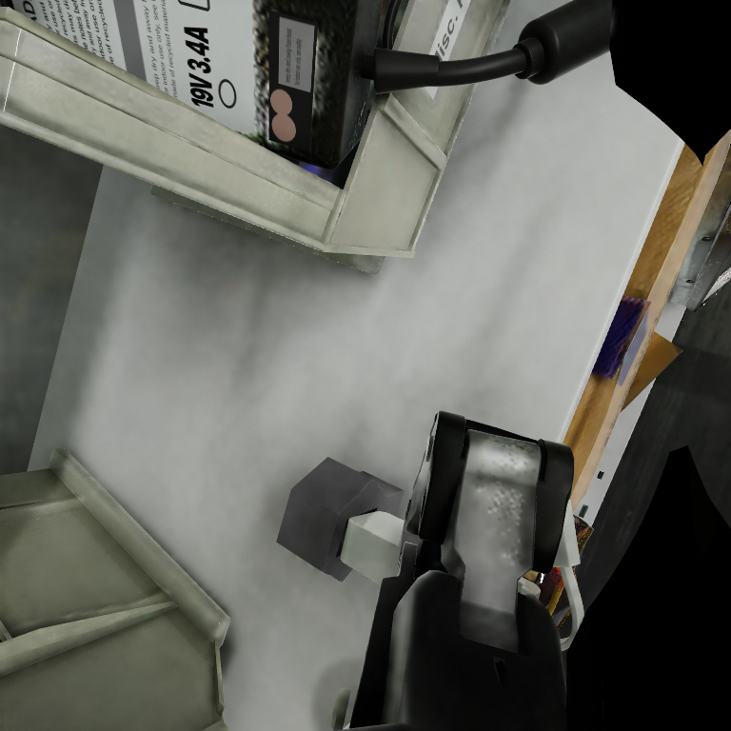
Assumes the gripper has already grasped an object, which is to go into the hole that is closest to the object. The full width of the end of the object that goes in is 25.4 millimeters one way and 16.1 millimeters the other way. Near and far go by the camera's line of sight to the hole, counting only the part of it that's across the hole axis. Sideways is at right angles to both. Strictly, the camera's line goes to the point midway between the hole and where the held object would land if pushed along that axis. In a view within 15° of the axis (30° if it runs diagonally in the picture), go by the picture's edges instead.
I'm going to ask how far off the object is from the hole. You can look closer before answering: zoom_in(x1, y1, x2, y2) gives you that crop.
zoom_in(270, 450, 430, 610)
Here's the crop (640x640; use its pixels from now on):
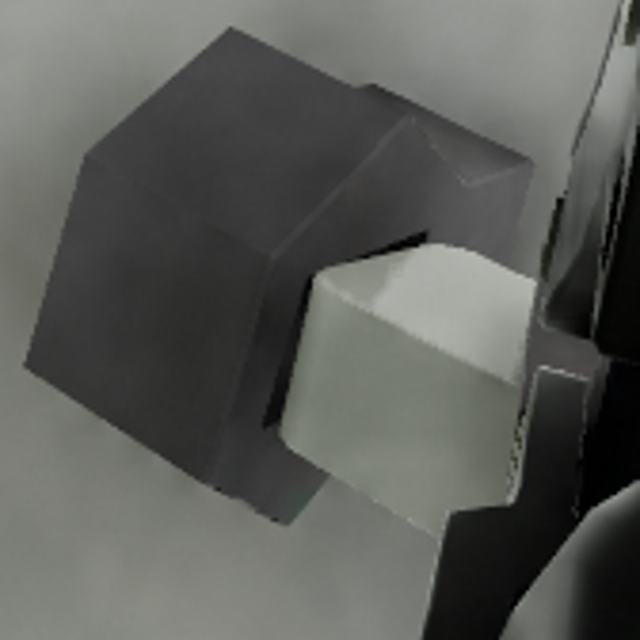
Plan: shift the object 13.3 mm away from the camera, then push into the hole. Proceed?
Not yet. Tilt the object's back end 9 degrees away from the camera, pivoting on its leading end. Then make that move, and slide it straight in.
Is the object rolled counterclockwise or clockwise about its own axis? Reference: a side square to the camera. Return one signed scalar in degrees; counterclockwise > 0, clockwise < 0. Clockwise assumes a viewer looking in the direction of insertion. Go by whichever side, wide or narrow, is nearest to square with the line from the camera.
25
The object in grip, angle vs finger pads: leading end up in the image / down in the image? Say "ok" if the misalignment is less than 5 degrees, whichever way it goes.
ok
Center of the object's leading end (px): (357, 330)
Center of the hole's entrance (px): (349, 324)
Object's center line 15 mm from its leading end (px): (474, 393)
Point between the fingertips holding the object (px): (605, 423)
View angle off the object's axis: 58 degrees
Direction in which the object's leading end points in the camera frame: [-0.76, -0.19, 0.62]
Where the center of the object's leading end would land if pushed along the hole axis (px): (304, 300)
